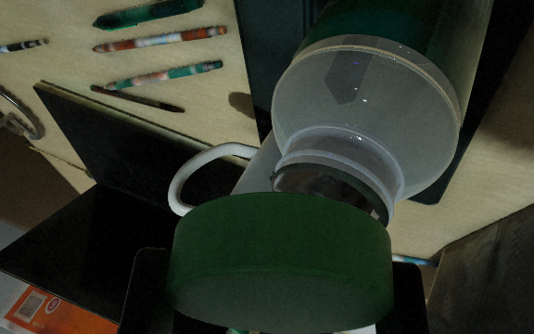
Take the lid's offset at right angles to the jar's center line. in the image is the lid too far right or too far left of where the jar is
too far left

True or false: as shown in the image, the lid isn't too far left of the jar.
False

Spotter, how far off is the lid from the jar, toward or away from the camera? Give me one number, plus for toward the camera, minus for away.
+27.6 mm

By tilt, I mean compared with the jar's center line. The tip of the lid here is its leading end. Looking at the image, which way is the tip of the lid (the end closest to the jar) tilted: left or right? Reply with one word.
left

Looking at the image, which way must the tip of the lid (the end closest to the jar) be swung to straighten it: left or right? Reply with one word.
right

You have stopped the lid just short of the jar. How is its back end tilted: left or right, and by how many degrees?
Right, 20°
